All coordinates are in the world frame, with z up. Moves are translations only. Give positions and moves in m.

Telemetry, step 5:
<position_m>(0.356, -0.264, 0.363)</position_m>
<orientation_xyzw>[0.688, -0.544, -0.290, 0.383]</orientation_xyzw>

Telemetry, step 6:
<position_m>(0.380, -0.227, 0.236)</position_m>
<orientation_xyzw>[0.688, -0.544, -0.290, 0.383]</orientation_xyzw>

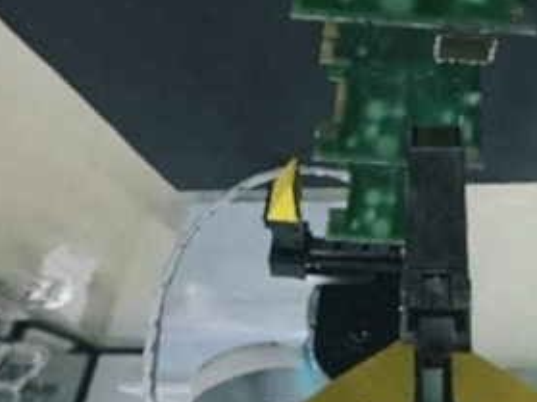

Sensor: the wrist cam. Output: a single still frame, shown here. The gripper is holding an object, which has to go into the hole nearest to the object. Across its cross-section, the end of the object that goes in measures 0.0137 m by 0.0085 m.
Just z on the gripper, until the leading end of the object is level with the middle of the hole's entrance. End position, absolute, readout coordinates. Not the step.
(0.380, -0.227, 0.216)
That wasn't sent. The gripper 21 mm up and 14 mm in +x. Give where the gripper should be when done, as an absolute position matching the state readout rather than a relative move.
(0.394, -0.227, 0.257)
